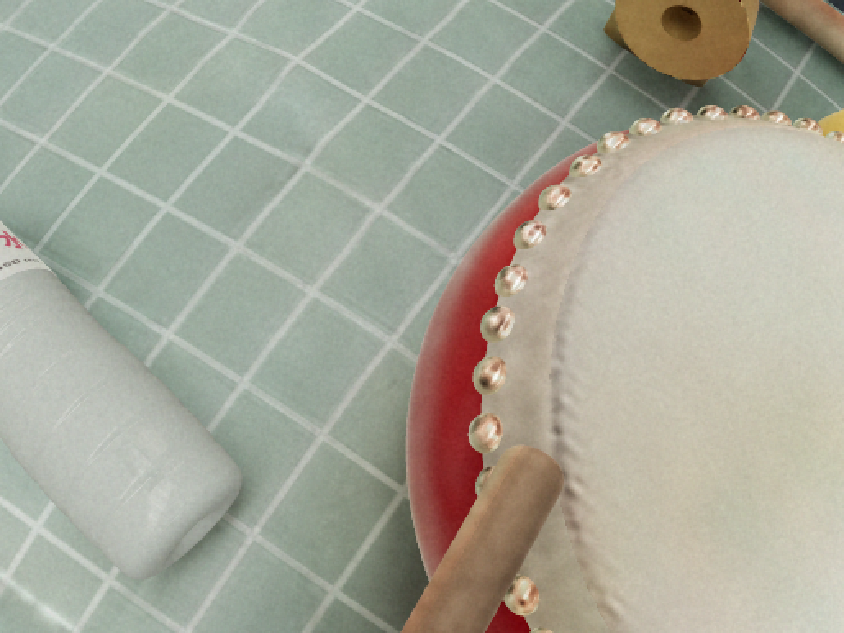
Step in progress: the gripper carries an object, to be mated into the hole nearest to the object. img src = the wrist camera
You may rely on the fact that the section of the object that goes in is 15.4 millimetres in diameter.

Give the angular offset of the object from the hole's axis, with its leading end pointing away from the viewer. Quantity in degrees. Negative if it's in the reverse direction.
-9
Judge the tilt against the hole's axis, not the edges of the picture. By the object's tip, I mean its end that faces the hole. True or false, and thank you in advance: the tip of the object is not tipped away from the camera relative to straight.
True
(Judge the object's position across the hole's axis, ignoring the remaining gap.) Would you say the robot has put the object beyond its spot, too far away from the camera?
No
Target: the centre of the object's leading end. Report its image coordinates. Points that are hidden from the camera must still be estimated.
(540, 457)
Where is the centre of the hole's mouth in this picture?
(681, 23)
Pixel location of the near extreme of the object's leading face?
(545, 448)
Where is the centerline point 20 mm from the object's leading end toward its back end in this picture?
(498, 533)
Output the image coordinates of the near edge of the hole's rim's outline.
(688, 7)
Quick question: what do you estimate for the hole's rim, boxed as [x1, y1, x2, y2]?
[661, 5, 702, 40]
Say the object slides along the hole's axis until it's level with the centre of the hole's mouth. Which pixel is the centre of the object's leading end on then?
(718, 26)
